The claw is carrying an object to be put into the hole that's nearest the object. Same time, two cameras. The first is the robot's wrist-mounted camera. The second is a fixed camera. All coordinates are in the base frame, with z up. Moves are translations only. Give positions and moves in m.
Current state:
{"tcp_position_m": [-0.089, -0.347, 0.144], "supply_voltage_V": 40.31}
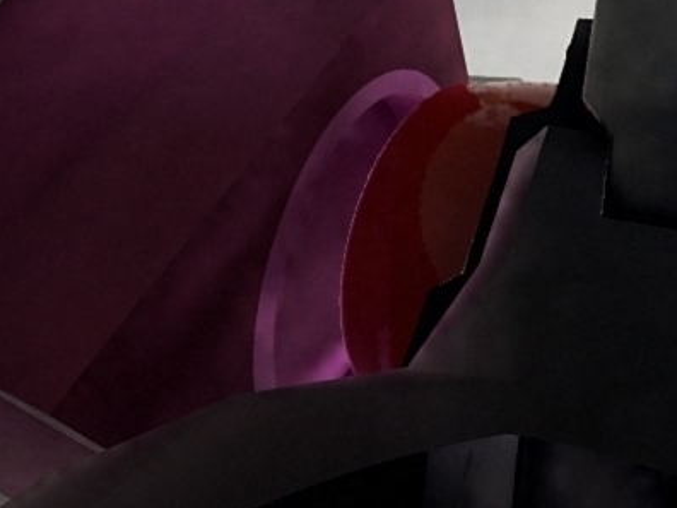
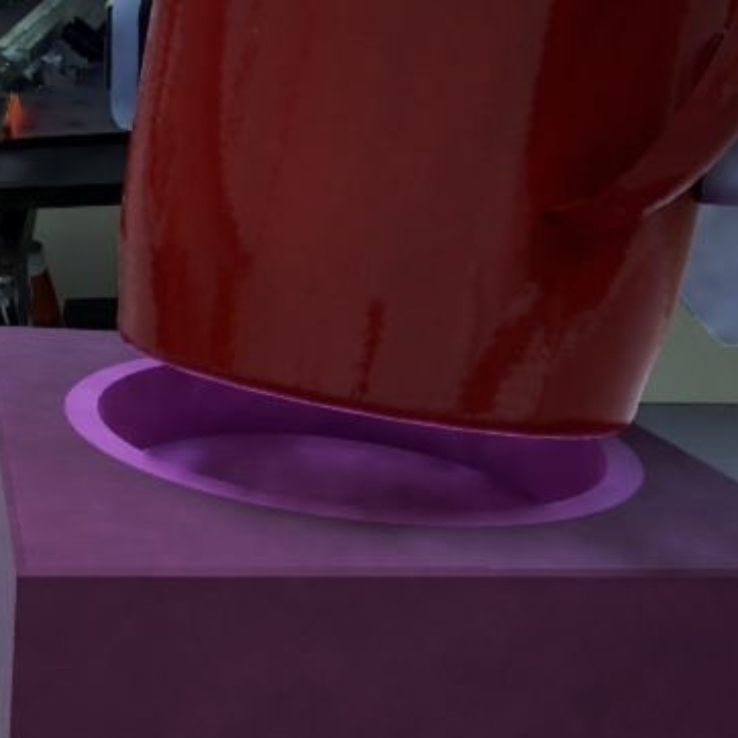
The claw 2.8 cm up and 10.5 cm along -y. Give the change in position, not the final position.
[0.000, -0.105, 0.028]
